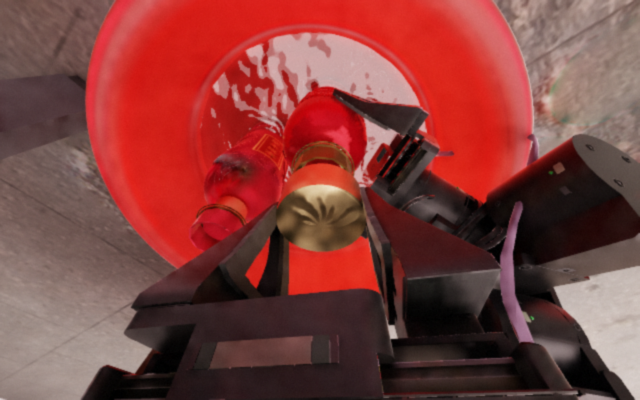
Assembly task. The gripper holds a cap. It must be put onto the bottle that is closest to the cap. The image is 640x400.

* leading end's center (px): [322, 197]
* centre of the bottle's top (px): [321, 185]
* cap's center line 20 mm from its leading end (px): [321, 220]
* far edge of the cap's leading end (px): [320, 225]
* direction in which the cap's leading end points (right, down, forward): [0.03, -0.61, 0.79]
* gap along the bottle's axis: 18.4 mm
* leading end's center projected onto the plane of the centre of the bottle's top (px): [322, 182]
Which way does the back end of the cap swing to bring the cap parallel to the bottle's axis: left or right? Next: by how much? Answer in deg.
0°
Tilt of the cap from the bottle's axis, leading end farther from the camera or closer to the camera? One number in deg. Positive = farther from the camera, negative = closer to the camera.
-3
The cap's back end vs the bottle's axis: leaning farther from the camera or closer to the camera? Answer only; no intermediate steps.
farther
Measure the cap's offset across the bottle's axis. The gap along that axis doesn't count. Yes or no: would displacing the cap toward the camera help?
No
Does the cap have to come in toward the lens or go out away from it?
out
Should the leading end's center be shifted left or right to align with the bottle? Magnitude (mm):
left, 0.6 mm
